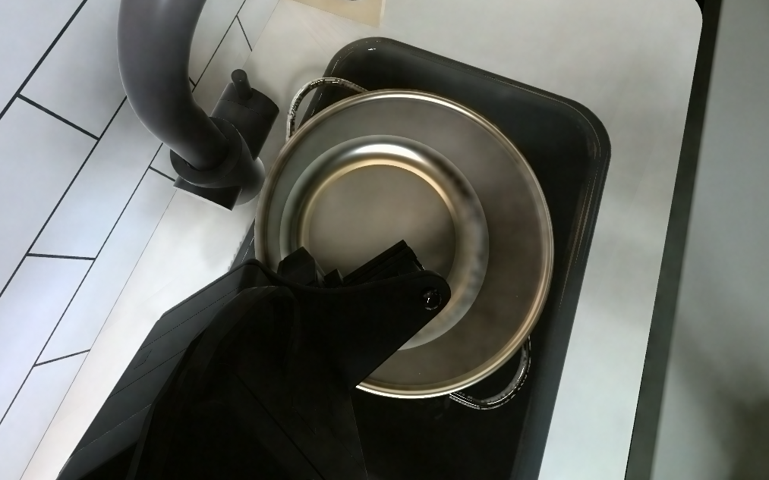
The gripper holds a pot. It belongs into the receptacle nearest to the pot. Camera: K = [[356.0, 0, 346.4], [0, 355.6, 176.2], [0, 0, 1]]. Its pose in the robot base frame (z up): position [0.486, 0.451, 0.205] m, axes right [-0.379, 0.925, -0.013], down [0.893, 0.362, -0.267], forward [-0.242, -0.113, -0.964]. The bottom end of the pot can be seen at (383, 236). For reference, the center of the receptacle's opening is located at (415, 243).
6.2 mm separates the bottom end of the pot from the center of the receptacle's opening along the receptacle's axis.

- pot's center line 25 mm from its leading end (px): (394, 233)
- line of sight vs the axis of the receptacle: 11°
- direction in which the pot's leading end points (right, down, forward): [-0.11, 0.22, 0.97]
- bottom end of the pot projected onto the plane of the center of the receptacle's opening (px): (382, 237)
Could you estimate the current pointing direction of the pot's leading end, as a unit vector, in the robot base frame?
[0.01, -0.13, -0.99]
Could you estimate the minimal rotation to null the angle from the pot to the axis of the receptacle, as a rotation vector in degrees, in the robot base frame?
[8, 0, 0]
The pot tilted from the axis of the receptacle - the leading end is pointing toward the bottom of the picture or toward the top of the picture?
up
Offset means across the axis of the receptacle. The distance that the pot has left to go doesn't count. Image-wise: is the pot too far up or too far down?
Too far up
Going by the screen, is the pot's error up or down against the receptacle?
The error is up on the screen.
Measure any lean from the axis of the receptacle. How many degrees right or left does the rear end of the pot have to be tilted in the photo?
7° left.
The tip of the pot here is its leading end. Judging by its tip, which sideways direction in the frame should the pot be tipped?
Right
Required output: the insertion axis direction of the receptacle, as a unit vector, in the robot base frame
[0.00, 0.00, -1.00]
